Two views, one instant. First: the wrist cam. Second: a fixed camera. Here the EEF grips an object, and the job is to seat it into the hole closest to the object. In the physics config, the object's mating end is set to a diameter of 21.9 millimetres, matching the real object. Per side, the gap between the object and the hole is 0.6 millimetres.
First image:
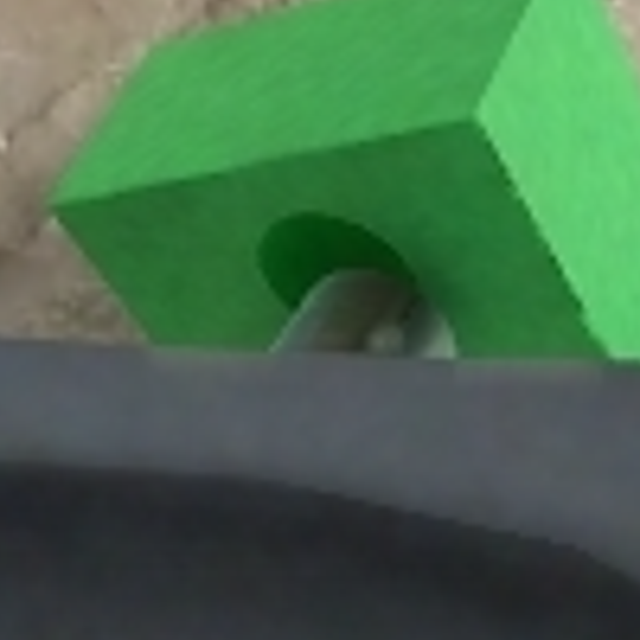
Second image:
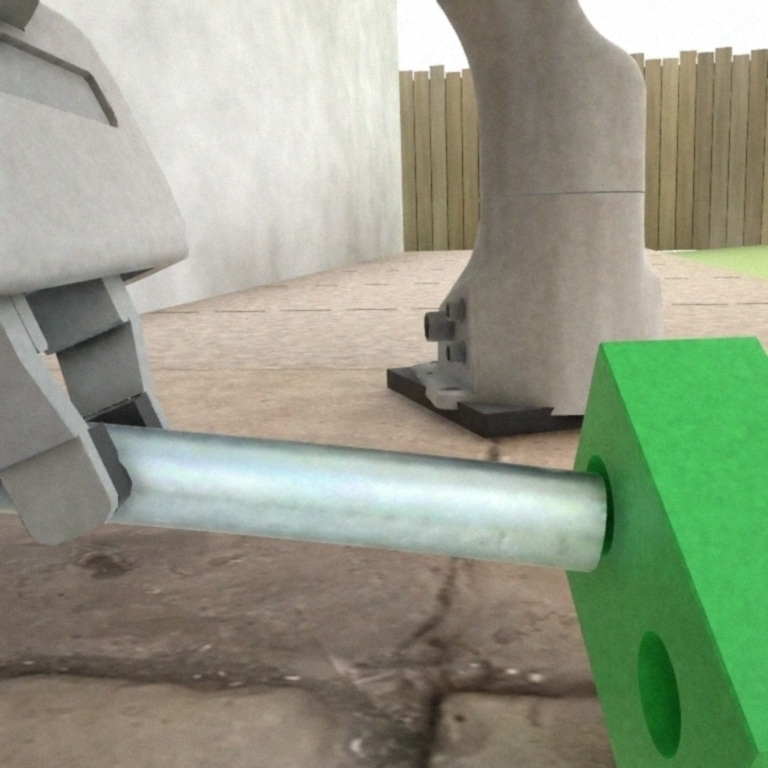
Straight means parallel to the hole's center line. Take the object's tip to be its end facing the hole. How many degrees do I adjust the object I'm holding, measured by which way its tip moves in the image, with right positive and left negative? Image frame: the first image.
-4°

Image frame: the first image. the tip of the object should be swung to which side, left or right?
left

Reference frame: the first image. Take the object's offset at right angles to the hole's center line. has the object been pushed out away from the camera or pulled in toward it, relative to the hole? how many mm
pushed out away from the camera, 2.7 mm

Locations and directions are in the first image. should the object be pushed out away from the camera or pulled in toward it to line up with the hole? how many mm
pulled in toward the camera, 2.7 mm

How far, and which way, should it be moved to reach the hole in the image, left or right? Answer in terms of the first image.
8.3 mm left

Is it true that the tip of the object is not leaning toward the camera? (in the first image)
Yes

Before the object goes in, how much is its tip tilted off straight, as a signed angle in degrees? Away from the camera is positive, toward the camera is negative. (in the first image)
+8°

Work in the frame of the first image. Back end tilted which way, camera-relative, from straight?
Toward the camera.
